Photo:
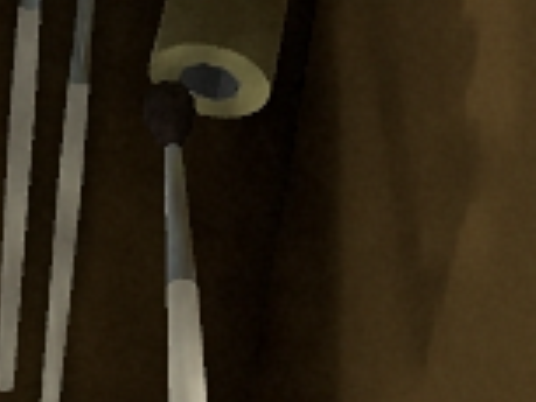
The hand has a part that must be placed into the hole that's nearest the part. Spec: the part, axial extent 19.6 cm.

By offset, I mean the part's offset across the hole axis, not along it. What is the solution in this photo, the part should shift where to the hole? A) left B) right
B

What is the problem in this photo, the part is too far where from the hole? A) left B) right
A

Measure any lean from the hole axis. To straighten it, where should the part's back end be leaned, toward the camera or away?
It should be leaned away from the camera.

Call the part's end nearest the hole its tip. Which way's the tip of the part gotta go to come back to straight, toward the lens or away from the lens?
Toward

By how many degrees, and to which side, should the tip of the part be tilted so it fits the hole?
12° to the right

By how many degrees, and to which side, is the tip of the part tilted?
12° to the left

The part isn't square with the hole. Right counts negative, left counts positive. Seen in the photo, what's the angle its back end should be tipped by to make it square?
12°
